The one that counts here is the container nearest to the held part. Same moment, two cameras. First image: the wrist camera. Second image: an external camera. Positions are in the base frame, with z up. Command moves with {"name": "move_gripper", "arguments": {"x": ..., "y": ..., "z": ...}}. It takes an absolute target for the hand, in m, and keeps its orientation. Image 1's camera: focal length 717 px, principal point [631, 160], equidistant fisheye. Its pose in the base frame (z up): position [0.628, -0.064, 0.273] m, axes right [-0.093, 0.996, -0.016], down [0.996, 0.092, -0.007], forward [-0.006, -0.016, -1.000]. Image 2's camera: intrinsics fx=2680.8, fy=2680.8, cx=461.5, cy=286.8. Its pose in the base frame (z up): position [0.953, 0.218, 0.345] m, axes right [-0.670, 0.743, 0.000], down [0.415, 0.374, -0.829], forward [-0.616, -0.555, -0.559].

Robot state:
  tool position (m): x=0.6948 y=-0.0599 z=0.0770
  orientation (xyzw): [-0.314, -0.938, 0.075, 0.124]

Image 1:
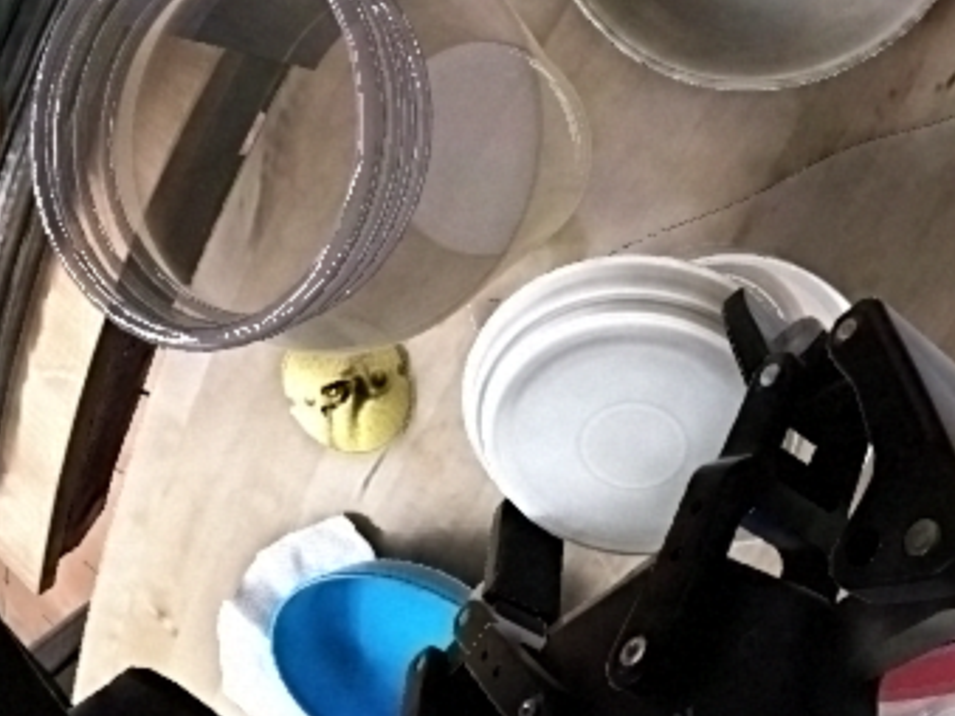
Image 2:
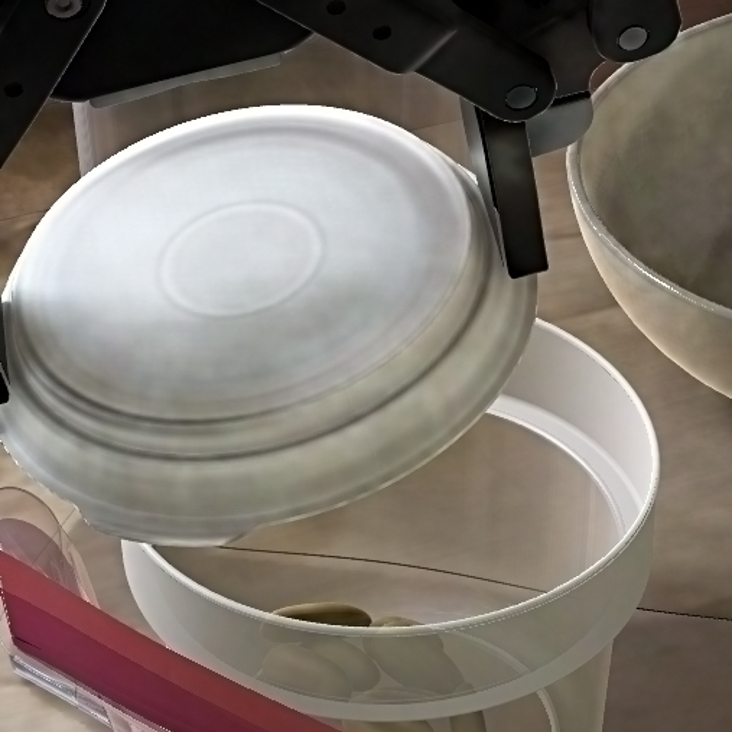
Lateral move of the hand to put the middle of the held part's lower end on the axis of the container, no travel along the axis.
{"name": "move_gripper", "arguments": {"x": 0.6934, "y": -0.0316, "z": 0.0770}}
